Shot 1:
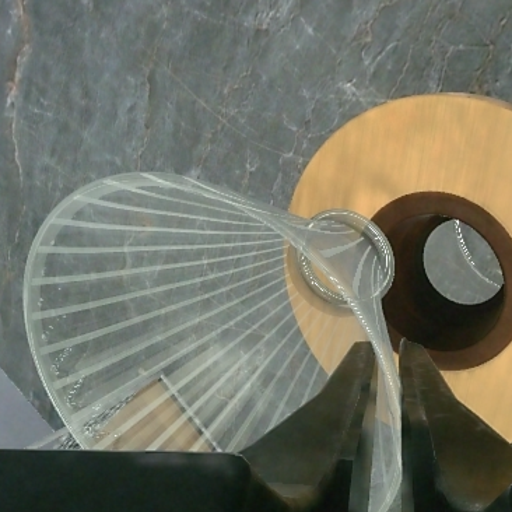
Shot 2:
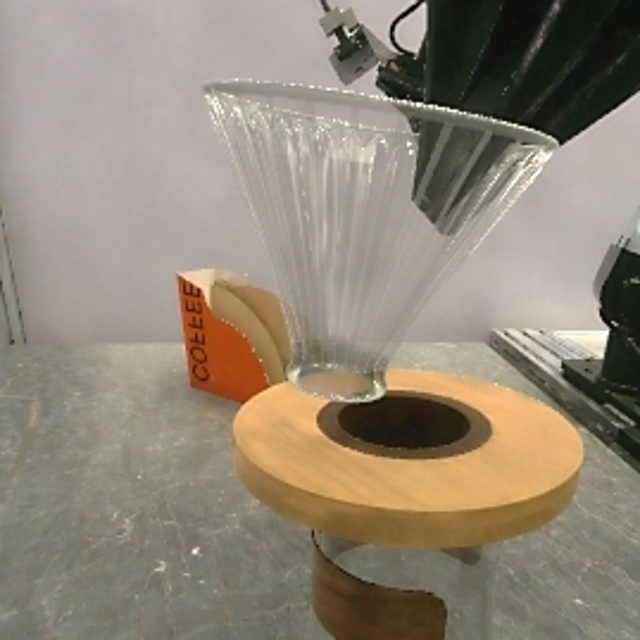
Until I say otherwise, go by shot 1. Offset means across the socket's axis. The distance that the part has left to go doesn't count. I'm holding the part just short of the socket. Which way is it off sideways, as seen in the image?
Left.

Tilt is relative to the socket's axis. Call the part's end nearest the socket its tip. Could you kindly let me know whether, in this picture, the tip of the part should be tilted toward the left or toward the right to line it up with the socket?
The tip should be tilted toward the right.

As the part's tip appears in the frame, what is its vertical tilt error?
Tip tilted up

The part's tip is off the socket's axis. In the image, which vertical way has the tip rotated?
Up

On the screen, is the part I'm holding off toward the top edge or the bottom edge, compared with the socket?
top

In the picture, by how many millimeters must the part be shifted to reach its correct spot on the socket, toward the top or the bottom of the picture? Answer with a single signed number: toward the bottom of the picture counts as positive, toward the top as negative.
+10 mm

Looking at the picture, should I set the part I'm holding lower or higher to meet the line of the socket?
lower
